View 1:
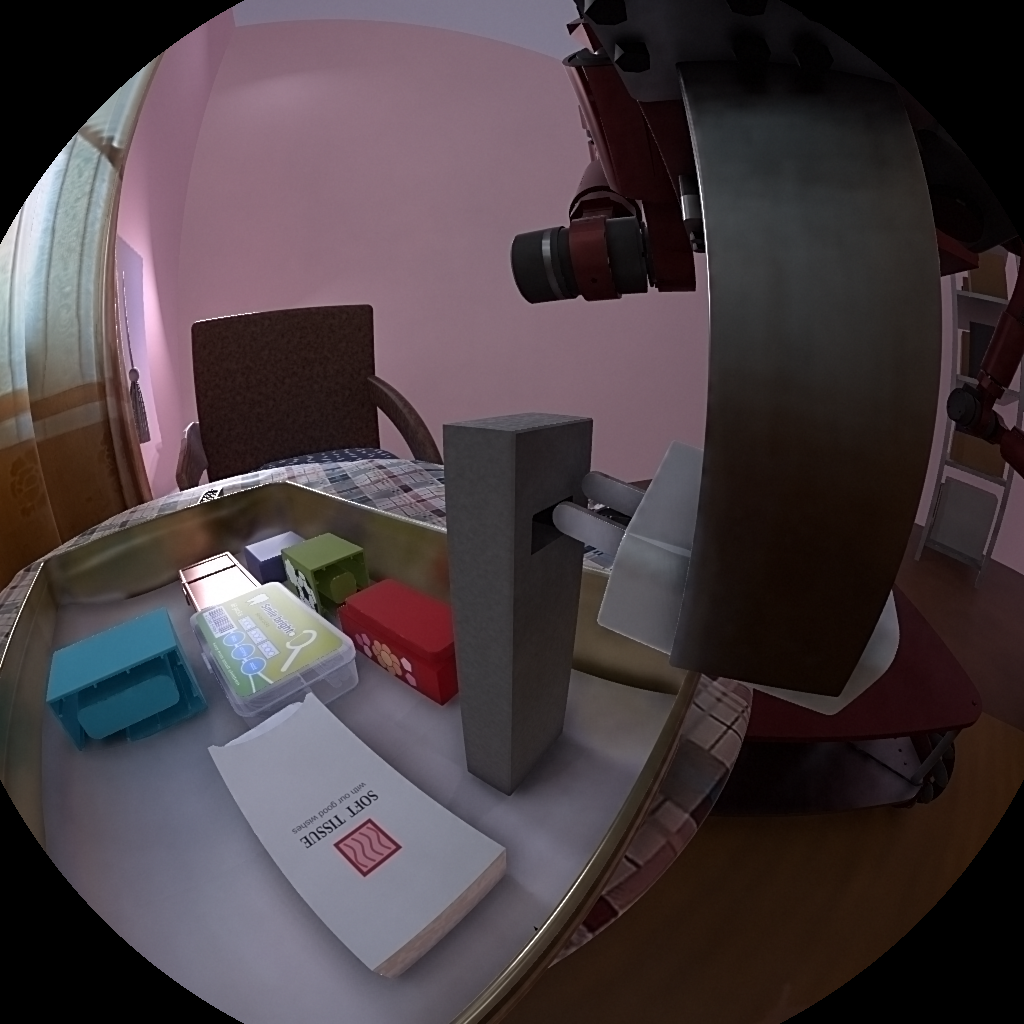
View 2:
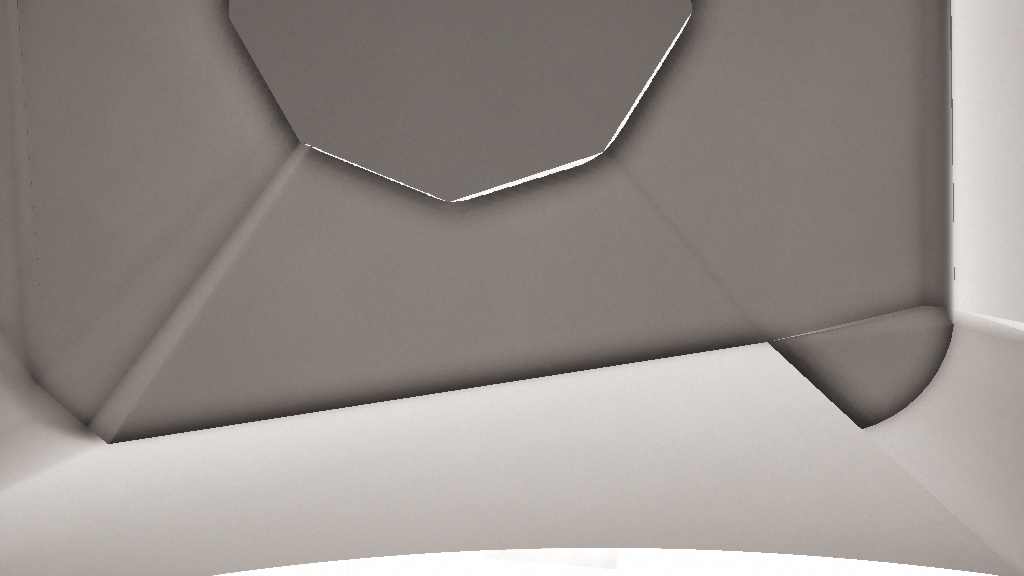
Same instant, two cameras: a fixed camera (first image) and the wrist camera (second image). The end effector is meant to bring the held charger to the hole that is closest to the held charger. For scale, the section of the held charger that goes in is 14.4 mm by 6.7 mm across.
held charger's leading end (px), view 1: (568, 495)
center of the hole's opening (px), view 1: (553, 523)
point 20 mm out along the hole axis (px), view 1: (651, 548)
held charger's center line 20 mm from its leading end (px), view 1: (667, 532)
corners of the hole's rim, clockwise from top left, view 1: (532, 515), (573, 494), (570, 529), (531, 555)
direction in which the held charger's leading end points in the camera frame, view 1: [-0.85, -0.34, 0.39]
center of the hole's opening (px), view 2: (551, 540)
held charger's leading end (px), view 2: (535, 557)
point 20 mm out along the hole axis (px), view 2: (567, 379)
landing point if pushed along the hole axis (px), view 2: (534, 573)
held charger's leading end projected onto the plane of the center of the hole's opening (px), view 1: (559, 493)

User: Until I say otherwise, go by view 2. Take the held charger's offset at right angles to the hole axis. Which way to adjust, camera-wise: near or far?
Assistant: Far.

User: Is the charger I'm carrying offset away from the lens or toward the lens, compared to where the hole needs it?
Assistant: It's offset toward the lens.

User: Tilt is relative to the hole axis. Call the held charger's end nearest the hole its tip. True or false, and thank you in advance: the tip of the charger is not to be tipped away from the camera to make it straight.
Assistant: False

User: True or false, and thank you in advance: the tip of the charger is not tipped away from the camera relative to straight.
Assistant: True

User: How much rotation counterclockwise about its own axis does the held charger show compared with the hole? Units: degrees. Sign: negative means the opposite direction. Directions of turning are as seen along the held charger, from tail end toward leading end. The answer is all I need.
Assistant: 14

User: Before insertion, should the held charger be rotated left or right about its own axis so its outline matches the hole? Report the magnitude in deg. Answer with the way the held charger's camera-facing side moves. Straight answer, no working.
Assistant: left, 14°

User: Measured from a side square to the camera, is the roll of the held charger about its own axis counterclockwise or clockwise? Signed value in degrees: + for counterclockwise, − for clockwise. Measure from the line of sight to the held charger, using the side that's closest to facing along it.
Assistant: 12

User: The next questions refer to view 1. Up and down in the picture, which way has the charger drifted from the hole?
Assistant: Up

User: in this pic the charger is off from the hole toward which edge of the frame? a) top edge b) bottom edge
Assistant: a
